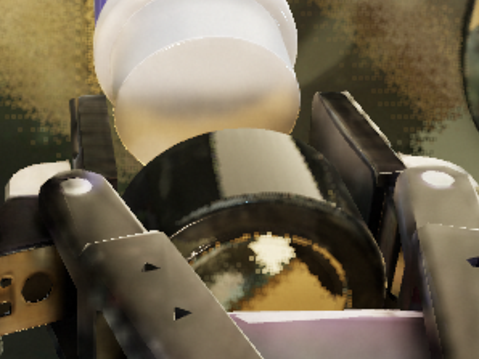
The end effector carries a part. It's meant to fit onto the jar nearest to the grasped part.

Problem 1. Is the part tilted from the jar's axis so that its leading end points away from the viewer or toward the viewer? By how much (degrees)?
Away, 11.1°
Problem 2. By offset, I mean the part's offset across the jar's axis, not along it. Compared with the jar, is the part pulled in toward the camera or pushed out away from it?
Pushed out
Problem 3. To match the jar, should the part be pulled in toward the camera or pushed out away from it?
Pulled in
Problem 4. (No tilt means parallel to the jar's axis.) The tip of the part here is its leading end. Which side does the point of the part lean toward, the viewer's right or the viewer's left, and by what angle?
The viewer's left, 3.0°
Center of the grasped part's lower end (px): (231, 230)
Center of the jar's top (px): (207, 114)
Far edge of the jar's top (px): (220, 178)
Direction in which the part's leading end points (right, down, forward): [-0.04, -0.50, 0.86]
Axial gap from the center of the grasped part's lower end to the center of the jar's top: 25.6 mm
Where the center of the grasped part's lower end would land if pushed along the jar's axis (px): (211, 137)
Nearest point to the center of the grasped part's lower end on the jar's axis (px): (226, 207)
